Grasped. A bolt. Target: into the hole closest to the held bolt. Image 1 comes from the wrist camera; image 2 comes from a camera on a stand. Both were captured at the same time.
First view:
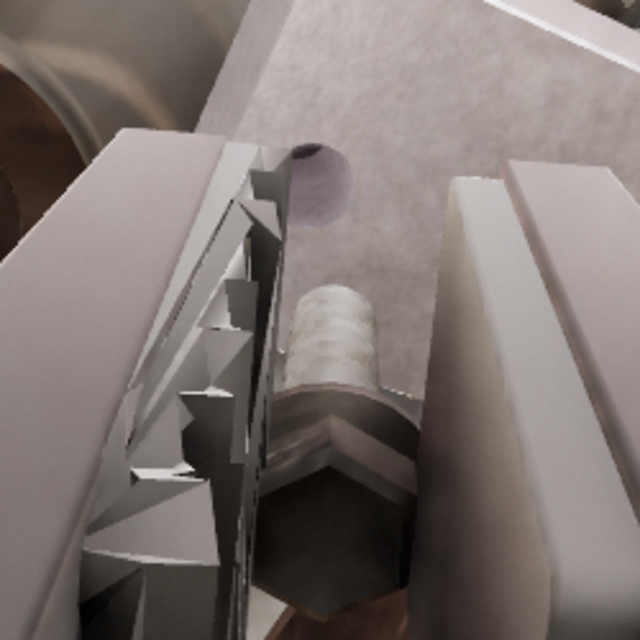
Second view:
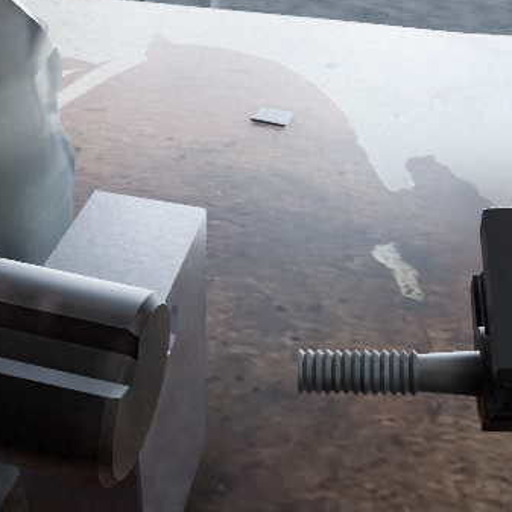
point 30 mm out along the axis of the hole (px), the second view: (337, 361)
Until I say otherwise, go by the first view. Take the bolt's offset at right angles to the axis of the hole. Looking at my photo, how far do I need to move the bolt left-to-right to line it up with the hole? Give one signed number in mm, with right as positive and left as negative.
+0.9 mm
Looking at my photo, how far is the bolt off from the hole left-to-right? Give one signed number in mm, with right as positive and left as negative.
-0.9 mm
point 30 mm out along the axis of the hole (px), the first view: (344, 329)
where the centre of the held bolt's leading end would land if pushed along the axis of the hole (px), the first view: (307, 214)
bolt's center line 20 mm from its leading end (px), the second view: (418, 372)
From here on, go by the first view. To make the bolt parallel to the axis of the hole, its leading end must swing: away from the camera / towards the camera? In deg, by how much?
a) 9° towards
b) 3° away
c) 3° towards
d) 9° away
a
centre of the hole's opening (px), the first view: (310, 187)
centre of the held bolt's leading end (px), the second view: (300, 371)
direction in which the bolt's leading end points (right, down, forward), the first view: [0.02, -0.40, 0.92]
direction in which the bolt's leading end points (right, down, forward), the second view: [-0.99, 0.02, 0.15]
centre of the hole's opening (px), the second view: (170, 330)
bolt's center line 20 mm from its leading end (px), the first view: (329, 423)
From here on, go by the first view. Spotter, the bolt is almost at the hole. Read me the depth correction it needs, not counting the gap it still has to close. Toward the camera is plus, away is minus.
+2.9 mm
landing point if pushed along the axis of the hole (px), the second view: (165, 346)
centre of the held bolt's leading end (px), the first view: (333, 326)
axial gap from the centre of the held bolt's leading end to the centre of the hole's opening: 24.0 mm
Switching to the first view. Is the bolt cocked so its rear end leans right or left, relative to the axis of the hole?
left
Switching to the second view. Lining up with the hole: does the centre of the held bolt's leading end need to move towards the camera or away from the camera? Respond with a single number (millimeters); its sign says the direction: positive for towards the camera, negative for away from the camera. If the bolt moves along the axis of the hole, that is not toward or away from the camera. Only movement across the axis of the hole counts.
-1.2
